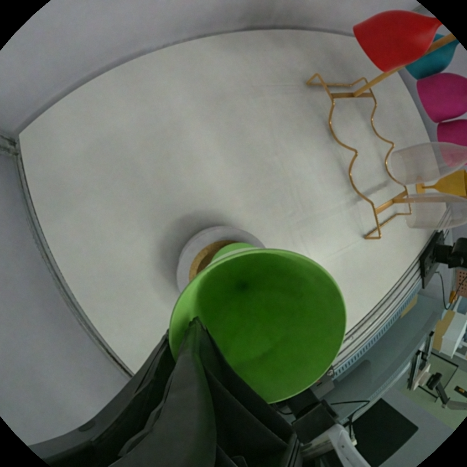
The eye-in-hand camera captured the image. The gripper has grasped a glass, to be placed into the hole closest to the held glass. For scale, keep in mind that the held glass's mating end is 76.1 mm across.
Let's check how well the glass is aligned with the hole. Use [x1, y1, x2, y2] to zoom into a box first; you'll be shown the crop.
[140, 200, 360, 420]
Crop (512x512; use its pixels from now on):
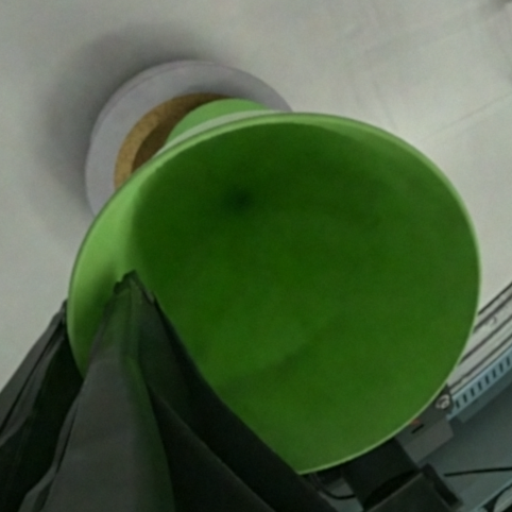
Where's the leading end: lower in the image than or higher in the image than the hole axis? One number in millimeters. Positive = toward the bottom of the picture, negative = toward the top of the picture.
-9
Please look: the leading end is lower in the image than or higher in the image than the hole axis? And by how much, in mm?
9 mm higher
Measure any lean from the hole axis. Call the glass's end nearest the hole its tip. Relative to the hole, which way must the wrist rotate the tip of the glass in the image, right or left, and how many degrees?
Left, 11 degrees
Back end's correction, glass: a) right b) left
a
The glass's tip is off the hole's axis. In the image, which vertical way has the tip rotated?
Down
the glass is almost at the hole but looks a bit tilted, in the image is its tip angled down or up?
its tip is angled down.
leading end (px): x=232, y=171
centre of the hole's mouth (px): x=202, y=180
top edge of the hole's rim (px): x=201, y=108
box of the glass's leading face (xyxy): [160, 99, 303, 239]
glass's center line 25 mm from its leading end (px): x=236, y=181
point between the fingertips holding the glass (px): x=91, y=281
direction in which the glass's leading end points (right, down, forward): [-0.04, 0.01, 1.00]
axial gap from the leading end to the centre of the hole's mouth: 19 mm
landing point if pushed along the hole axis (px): x=224, y=163
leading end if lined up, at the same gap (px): x=209, y=189
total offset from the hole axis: 16 mm
